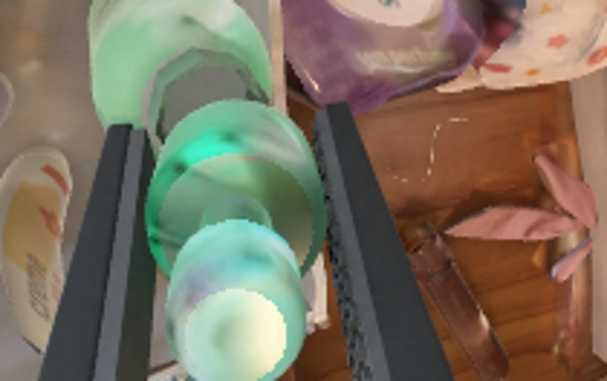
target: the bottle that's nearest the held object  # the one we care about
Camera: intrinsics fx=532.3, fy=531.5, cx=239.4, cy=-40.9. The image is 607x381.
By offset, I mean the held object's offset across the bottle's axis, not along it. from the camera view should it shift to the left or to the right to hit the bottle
to the left

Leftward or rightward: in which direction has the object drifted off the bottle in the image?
Rightward

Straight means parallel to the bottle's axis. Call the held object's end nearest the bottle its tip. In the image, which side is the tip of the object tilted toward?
Right

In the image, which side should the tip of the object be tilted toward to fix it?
Left

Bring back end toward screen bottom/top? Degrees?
Toward screen top, 5°

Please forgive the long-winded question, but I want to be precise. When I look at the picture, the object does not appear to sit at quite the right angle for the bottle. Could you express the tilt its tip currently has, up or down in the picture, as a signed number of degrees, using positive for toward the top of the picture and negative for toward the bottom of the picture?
+5°

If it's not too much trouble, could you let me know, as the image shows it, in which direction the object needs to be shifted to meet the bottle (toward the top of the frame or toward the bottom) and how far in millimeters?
Toward the top of the frame, 8.5 mm
